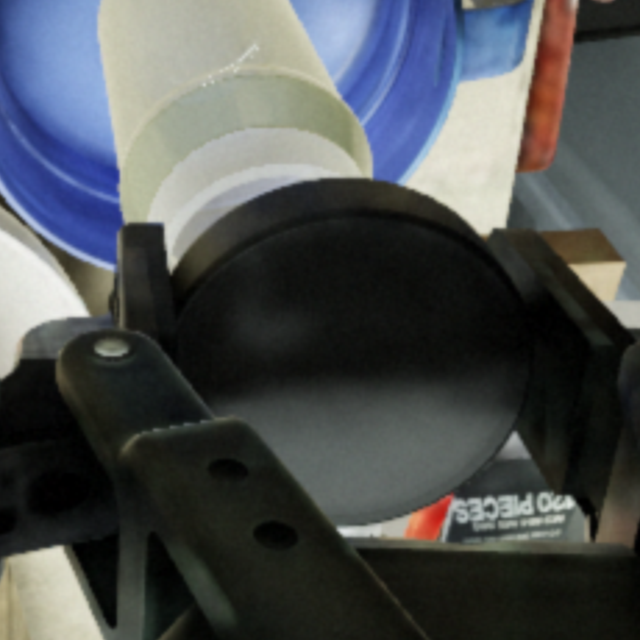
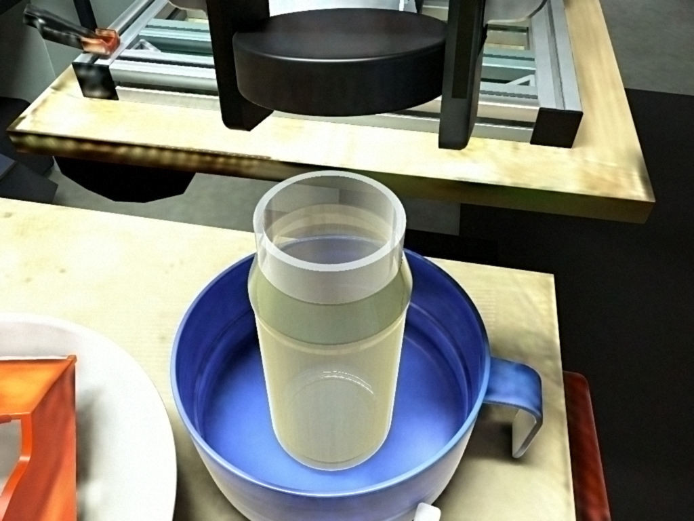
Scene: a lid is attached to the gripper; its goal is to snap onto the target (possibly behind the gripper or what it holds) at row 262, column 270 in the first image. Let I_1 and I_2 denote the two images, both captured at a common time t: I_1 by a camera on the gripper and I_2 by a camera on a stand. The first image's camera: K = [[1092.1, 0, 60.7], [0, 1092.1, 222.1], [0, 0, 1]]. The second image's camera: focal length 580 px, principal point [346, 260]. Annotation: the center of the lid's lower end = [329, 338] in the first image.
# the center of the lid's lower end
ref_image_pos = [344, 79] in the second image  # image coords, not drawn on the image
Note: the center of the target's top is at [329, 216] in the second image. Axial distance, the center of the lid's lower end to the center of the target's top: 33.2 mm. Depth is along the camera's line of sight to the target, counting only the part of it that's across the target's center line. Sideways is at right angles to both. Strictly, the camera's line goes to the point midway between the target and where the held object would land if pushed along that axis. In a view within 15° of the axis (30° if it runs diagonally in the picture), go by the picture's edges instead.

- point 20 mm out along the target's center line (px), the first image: [296, 338]
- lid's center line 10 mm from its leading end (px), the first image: [342, 377]
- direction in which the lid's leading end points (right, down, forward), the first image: [0.05, -0.41, 0.91]
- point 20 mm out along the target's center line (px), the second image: [329, 152]
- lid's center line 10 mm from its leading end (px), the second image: [343, 35]
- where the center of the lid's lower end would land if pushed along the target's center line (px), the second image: [343, 190]
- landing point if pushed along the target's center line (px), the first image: [280, 208]
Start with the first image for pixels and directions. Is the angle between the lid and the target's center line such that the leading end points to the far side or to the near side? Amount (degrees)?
far side, 11°
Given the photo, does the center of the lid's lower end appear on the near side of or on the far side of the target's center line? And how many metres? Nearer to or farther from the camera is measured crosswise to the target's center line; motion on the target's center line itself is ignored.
near side, 0.0104 m
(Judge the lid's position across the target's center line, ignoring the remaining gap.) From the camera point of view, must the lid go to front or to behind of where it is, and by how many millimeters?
To behind, 10.4 mm
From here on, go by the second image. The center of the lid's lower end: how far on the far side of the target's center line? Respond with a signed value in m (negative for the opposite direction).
0.0108
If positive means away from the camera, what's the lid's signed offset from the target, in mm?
+10.8 mm
